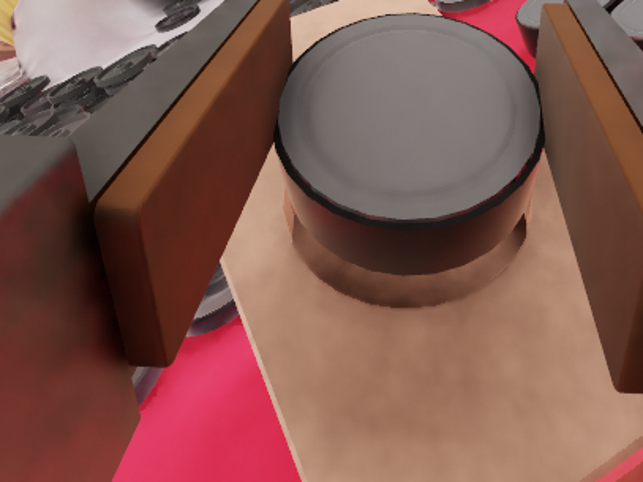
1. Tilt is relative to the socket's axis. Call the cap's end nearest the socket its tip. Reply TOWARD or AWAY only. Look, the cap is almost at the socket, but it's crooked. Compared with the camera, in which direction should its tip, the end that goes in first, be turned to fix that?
TOWARD
